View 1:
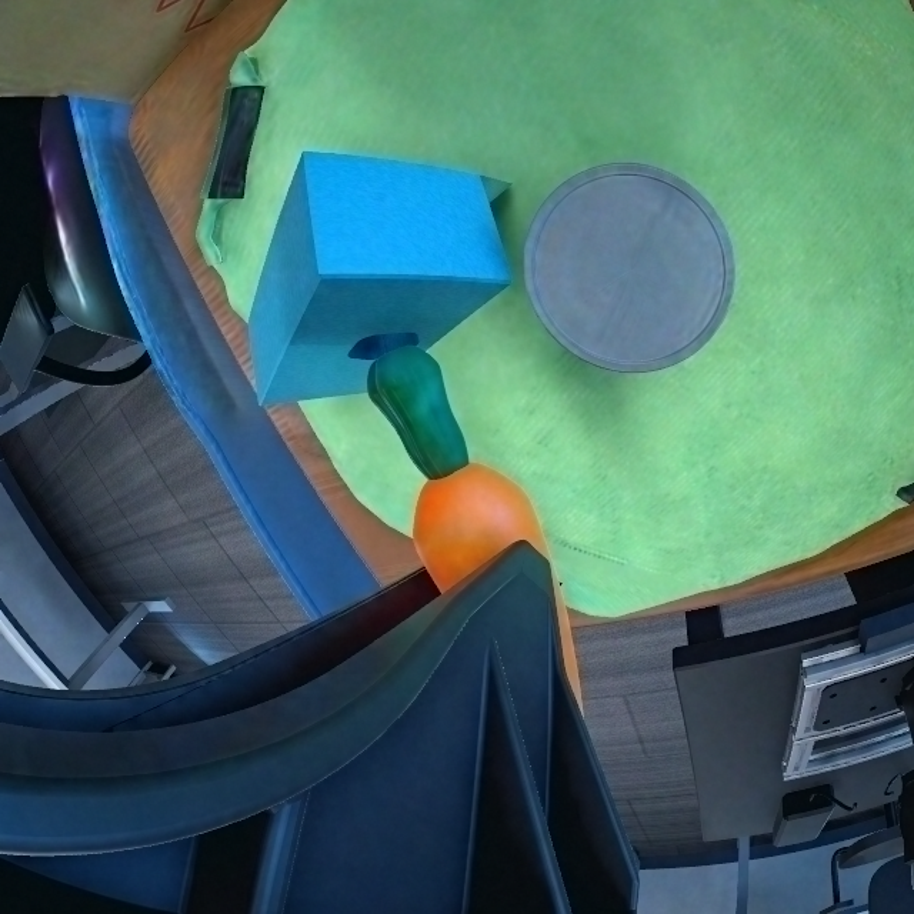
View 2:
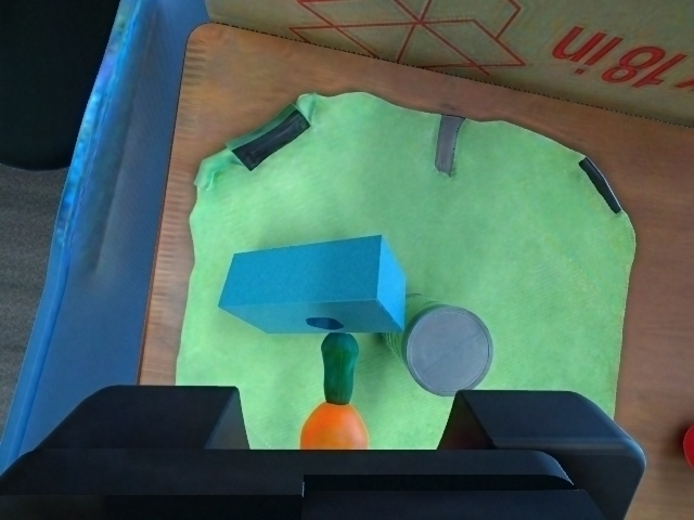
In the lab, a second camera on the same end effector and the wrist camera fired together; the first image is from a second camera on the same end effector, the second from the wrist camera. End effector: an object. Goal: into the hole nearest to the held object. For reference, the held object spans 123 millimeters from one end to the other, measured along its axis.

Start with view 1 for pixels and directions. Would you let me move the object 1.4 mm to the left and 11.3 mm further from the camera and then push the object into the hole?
Not yet. Swing the object's rear end 13° to the left and 10° nearer to the camera, pivoting on its leading end. Then make that move, and guide it straight in.

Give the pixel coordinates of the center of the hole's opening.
(383,346)

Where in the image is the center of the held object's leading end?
(390,352)

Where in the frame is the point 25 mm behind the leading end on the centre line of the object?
(437,452)

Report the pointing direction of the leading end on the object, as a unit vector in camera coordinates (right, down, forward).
[-0.42, -0.90, -0.12]

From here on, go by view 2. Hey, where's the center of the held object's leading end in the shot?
(340,332)

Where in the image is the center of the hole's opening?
(324,323)

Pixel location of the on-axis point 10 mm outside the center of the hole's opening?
(321,344)

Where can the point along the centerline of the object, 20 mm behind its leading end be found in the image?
(337,378)

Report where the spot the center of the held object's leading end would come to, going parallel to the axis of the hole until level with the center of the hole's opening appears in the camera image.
(341,320)

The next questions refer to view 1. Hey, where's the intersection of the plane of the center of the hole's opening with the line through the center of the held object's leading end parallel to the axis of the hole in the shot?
(385,329)

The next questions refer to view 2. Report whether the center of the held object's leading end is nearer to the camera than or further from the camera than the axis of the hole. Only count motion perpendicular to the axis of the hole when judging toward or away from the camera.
Nearer
